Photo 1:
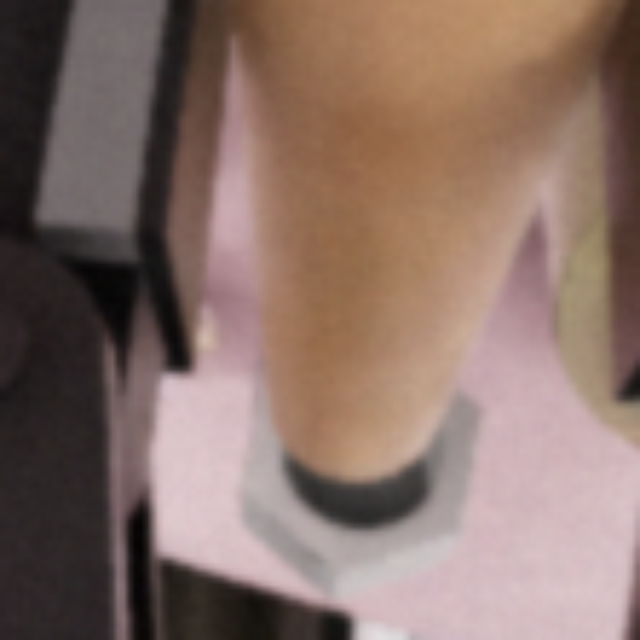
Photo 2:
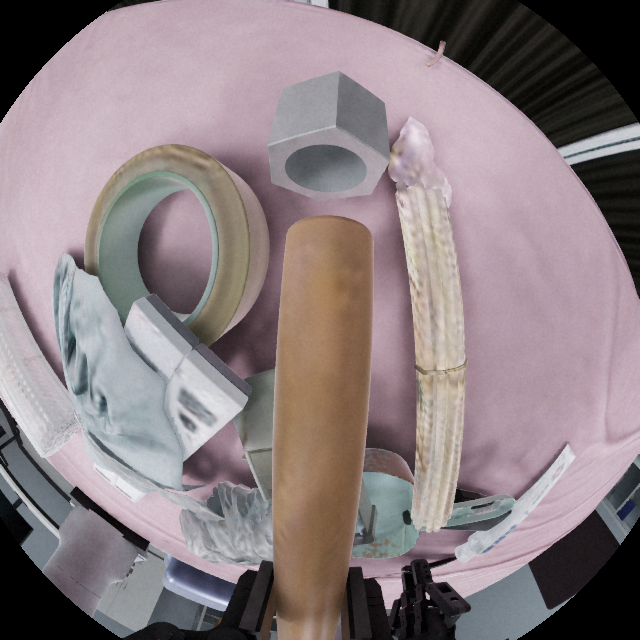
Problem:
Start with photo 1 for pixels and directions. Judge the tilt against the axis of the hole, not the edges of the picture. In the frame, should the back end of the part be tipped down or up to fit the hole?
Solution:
up

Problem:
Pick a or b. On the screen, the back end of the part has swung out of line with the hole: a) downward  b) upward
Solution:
a

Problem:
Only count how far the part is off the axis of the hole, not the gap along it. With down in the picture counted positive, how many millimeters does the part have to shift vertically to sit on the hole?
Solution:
2.4 mm

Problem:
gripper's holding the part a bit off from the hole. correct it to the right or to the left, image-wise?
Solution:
to the right

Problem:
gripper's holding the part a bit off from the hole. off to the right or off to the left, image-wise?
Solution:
to the left

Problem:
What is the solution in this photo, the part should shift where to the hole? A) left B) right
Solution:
B
